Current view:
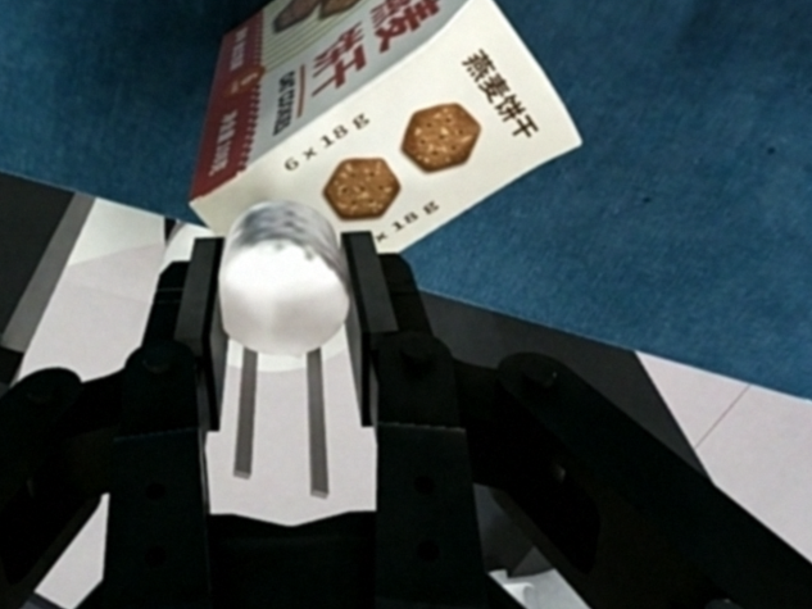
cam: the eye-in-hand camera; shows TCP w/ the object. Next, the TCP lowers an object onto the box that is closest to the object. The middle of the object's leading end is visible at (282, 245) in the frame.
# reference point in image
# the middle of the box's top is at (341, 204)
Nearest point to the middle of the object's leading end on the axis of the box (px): (349, 274)
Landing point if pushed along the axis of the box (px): (283, 178)
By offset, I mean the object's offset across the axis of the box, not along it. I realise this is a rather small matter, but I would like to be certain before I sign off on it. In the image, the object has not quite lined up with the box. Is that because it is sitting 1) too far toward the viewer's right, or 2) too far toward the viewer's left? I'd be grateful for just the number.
2
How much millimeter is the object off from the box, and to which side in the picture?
15.1 mm to the left
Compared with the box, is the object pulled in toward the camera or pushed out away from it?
Pulled in
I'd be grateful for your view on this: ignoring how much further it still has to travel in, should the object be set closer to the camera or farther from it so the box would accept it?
farther
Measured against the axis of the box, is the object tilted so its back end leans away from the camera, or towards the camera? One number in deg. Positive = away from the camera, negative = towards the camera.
0
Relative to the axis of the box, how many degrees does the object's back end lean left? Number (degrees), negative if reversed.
1
